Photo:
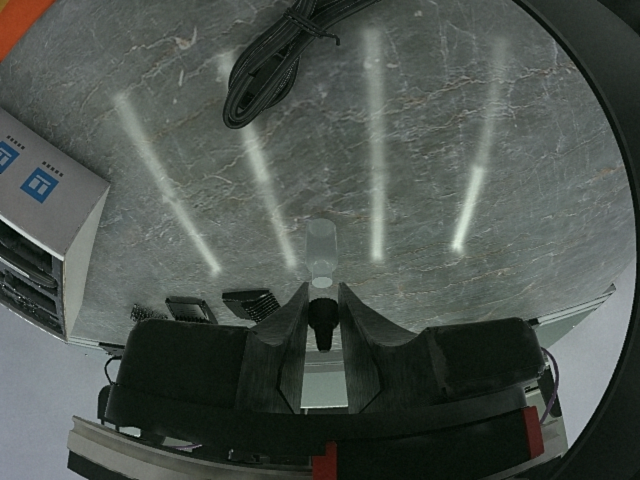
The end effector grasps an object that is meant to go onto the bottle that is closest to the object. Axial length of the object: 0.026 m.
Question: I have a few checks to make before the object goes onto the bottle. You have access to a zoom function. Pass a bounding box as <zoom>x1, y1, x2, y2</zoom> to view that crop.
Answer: <zoom>260, 220, 420, 380</zoom>
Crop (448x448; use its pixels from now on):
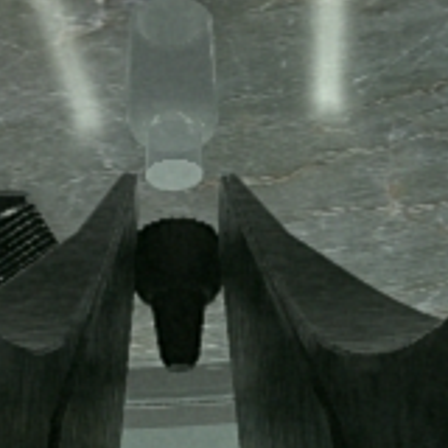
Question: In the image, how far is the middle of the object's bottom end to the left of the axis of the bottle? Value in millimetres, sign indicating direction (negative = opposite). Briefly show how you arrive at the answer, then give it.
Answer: Leading end at (176, 237), bottle at (174, 175)
Gap along the axis ≈ 18.3 mm
Pushed straight on, it lands at (174, 154)
Its miss has a component of 1.3 px to the right
Scale that way ≈ 5.01 px/mm
Offset = 1.3 / 5.01 = 0.3 mm
Final answer: -0.3
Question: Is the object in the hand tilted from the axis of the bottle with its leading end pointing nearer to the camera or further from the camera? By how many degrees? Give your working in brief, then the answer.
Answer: If it were straight, the object would be seen about 62° from end-on
It's seen about 62° from end-on
Its back end leans 62 - 62 = 0°
Final answer: 0°
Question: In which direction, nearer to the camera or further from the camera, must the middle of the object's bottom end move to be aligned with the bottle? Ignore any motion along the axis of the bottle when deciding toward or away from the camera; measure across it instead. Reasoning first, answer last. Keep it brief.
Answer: Leading end at (176, 237), bottle at (174, 175)
Gap along the axis ≈ 18.3 mm
Pushed straight on, it lands at (174, 154)
Its miss has a component of 20.5 px nearer to the camera
Scale that way ≈ 2.77 px/mm
Offset = 20.5 / 2.77 = 7.4 mm
Final answer: Further
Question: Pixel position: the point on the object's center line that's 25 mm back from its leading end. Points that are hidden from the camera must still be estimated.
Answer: (180, 366)
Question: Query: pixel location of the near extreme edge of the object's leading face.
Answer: (176, 216)
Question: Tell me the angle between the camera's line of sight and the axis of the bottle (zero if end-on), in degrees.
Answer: 57°
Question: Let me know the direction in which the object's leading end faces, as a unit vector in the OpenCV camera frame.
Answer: [-0.02, -0.75, 0.66]
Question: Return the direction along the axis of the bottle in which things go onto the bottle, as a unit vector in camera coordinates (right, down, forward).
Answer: [-0.01, -0.75, 0.66]
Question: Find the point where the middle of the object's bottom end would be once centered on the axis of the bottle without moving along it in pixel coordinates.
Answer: (175, 255)
